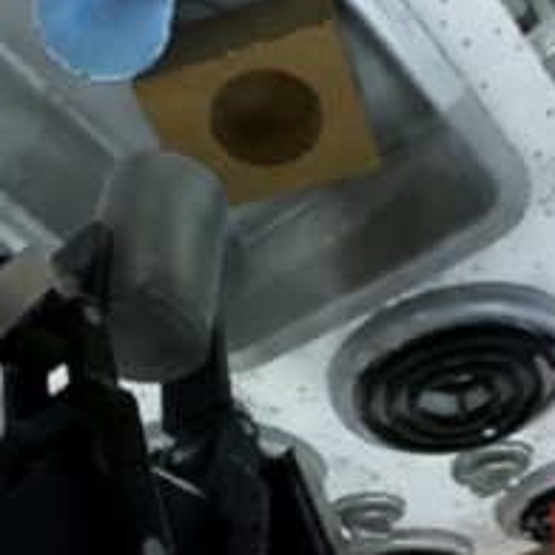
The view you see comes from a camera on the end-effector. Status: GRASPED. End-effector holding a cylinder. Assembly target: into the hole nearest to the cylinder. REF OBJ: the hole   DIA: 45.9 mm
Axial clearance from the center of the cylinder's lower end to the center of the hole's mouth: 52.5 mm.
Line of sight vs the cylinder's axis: 40°
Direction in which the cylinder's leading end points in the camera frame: [0.08, -0.58, 0.81]
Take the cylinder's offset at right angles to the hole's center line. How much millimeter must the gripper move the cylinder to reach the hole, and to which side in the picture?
32.4 mm to the right
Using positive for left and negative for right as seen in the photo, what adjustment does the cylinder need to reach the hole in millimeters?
-32.4 mm
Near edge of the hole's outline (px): [275, 69]
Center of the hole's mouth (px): [266, 120]
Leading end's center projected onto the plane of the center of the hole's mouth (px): [184, 119]
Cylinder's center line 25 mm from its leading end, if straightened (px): [153, 251]
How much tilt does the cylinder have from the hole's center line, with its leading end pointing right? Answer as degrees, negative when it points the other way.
0
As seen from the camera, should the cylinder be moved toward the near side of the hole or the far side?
near
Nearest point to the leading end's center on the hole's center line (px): [262, 202]
